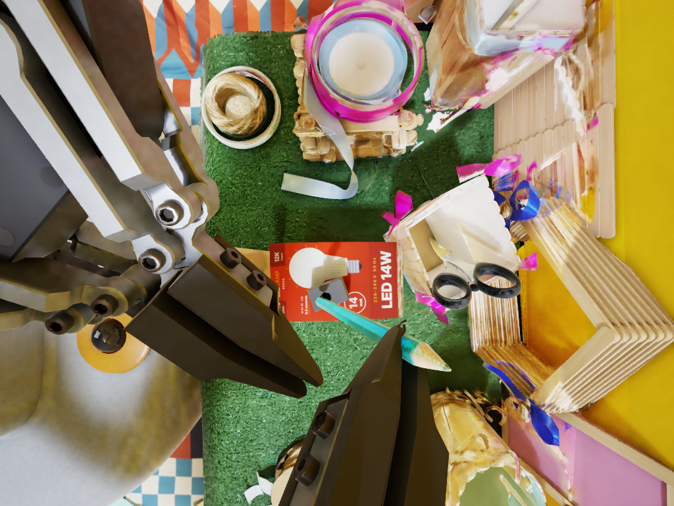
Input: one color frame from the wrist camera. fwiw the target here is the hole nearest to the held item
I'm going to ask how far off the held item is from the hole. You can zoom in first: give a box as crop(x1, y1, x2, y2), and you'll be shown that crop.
crop(270, 240, 370, 340)
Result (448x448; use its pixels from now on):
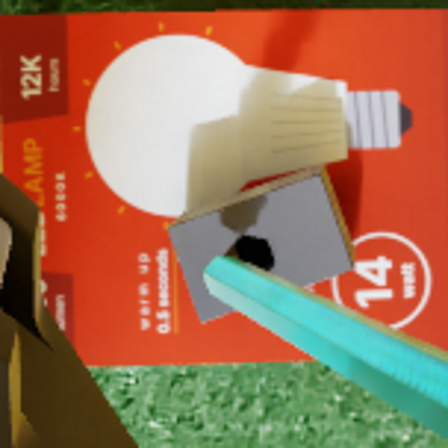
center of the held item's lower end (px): (223, 275)
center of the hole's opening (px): (250, 259)
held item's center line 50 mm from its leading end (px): (290, 310)
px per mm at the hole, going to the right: 5.3
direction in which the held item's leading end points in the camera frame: [-0.24, 0.05, 0.97]

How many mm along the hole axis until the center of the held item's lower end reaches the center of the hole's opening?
Unclear when looking along the axis: probably 6 to 33 mm. A side view would help.
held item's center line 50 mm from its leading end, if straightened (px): (191, 327)
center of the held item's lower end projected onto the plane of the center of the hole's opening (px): (230, 264)
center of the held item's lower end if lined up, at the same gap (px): (244, 270)

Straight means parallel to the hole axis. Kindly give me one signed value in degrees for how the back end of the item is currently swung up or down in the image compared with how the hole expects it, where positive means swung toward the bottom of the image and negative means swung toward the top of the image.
-2°

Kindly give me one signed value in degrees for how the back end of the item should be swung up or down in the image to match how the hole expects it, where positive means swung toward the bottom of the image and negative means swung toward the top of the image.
+2°

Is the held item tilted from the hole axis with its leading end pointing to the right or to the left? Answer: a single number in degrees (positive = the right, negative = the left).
-16

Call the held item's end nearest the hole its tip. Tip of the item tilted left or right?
Left

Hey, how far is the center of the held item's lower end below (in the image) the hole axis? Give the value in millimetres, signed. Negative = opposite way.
1.0
